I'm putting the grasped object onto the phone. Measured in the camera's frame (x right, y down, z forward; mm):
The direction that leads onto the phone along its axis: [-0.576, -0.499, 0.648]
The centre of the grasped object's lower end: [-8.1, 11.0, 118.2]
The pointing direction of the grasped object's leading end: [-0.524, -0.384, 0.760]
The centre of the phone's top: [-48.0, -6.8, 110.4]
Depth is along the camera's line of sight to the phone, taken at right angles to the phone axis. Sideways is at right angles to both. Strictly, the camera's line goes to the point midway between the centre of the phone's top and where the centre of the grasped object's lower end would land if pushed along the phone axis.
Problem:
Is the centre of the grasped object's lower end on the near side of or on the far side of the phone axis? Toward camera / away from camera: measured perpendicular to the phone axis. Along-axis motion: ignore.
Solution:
far side

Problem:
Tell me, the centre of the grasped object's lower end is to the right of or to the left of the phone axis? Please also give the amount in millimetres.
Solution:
right, 20.8 mm

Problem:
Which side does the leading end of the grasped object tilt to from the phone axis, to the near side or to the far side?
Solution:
far side
